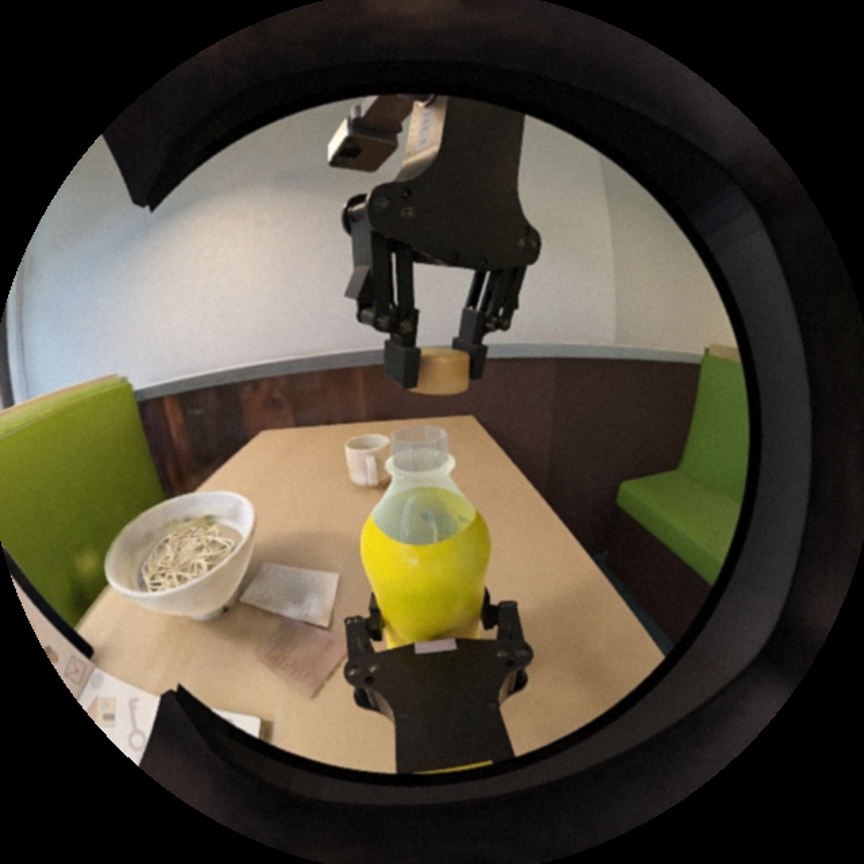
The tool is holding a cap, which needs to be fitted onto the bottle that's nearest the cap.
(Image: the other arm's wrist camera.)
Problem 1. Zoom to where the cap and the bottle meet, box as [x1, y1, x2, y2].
[370, 310, 510, 450]
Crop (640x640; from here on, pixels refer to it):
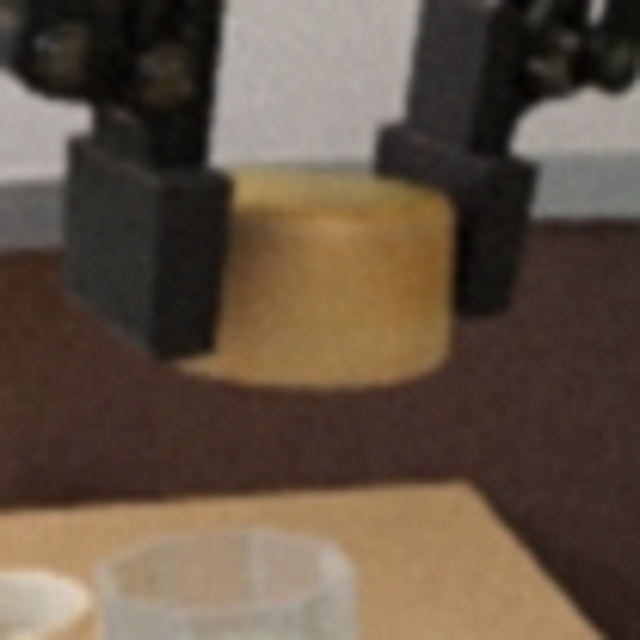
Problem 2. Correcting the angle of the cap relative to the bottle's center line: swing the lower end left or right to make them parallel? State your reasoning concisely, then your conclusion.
Lower end at (296, 345)
10 mm back along its center line: (300, 250)
If it were straight, that would be at (292, 248)
The difference has a component of 7.3 px right
At about 9.77 px/mm, that's 7.3 / 9.77 = 0.7 mm
Its rear end leans asin(0.7 / 10) = 4° that way, so its lower end points left
Answer: Right
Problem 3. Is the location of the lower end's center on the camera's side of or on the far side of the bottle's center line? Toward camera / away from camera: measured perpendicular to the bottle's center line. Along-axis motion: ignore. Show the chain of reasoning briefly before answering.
Lower end at (296, 345), bottle at (223, 567)
Gap along the axis ≈ 18.5 mm
Pushed straight on, it lands at (302, 516)
Its miss has a component of 47.6 px away from the camera
Scale that way ≈ 3.03 px/mm
Offset = 47.6 / 3.03 = 15.7 mm
Answer: Far side
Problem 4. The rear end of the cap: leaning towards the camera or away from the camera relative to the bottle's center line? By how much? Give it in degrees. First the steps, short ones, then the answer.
If it were straight, the cap would be seen about 80° from end-on
It's seen about 75° from end-on
Its rear end leans 80 - 75 = 5° towards the camera, so its lower end points away from the camera
Answer: Towards, 5°
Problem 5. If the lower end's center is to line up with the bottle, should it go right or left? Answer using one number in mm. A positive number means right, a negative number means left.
-8.3
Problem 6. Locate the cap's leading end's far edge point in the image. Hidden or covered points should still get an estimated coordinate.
(292, 309)
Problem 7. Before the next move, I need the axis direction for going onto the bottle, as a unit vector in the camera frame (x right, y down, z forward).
[0.04, 0.95, 0.32]
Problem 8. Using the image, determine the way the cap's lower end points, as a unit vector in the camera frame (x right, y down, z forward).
[-0.04, 0.92, 0.40]
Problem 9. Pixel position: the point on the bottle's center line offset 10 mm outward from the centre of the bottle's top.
(217, 466)
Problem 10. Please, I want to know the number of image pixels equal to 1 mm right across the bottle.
10.3
